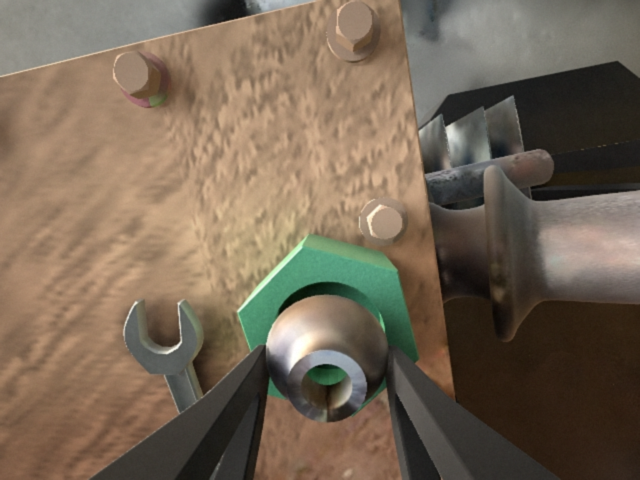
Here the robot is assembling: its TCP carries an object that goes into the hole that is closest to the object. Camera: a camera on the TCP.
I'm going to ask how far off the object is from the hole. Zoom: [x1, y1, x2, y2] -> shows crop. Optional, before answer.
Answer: [220, 260, 410, 450]
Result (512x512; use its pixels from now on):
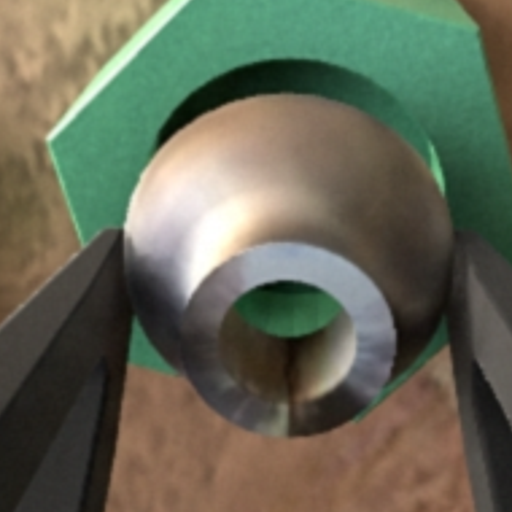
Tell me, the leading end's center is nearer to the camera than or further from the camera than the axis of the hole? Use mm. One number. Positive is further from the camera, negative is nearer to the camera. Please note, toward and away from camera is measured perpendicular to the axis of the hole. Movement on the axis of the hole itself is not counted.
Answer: -1
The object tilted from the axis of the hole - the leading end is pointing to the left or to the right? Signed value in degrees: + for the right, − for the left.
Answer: -1
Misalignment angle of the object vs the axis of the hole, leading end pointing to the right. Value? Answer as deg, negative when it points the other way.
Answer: -1
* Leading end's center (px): [288, 240]
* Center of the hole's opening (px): [291, 204]
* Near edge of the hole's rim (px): [296, 57]
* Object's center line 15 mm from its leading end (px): [287, 311]
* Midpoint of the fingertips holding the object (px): [288, 265]
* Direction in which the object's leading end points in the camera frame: [0.03, -0.17, 0.98]
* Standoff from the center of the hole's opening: 11 mm
